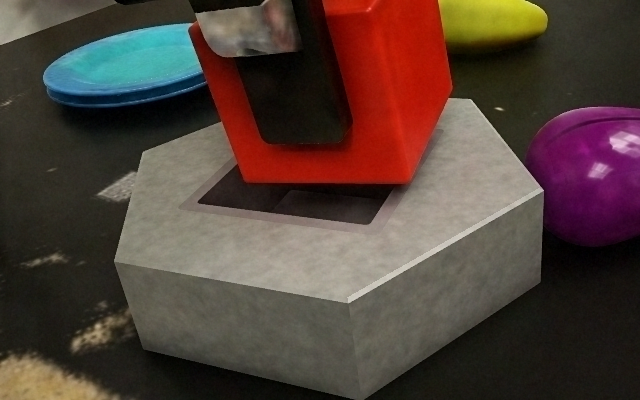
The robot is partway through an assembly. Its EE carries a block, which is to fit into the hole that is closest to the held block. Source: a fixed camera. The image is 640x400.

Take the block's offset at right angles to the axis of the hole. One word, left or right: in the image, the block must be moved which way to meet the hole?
left
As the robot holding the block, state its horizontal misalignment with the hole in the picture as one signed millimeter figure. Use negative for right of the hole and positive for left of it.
-10.5 mm
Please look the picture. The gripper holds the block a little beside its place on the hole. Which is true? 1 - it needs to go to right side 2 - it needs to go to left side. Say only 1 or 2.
2
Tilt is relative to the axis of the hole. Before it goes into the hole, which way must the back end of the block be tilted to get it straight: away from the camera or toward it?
The back end must be tilted 4° away from the camera.
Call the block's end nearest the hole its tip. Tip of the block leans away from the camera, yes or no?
Yes
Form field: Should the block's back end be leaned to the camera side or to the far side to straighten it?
The back end should be leaned 4° to the far side.
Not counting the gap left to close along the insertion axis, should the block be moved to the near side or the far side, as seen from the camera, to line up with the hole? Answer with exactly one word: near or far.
near
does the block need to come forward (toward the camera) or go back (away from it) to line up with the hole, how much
forward, 5.5 mm
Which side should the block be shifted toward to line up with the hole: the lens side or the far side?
the lens side
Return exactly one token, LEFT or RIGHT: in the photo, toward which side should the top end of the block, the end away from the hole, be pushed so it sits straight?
RIGHT
